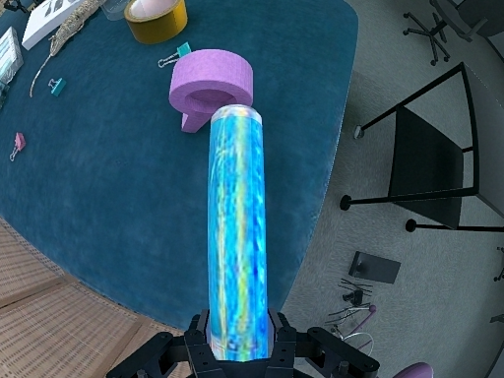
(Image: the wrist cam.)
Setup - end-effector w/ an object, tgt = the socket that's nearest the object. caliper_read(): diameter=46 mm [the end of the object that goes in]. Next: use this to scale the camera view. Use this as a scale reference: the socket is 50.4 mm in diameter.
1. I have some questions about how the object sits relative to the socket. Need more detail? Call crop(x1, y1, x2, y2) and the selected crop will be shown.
crop(100, 30, 380, 310)
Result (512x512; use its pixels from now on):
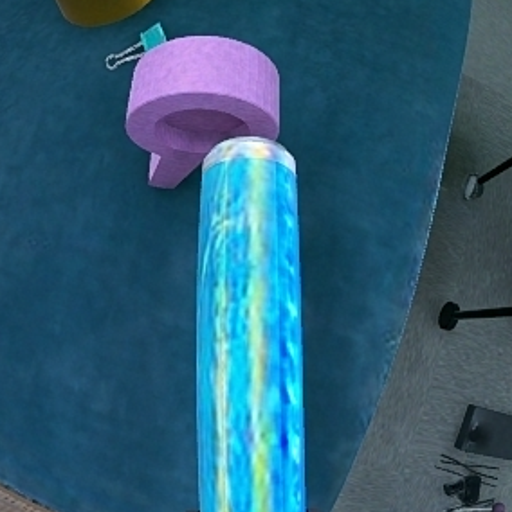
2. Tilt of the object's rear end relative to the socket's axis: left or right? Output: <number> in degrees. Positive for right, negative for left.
0
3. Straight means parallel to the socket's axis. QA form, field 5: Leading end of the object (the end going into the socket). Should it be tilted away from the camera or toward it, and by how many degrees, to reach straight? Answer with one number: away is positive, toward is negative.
-8°
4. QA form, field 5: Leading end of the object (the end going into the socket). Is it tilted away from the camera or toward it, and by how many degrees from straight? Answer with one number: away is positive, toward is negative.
8°
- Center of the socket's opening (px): (201, 133)
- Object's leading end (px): (249, 158)
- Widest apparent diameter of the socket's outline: 97 px
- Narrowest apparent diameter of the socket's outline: 44 px
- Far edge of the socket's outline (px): (203, 153)
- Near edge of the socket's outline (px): (200, 108)
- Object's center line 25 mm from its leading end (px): (248, 202)
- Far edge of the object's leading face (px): (246, 178)
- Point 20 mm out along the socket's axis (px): (199, 168)
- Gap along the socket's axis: 14.7 mm
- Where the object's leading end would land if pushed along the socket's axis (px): (249, 133)
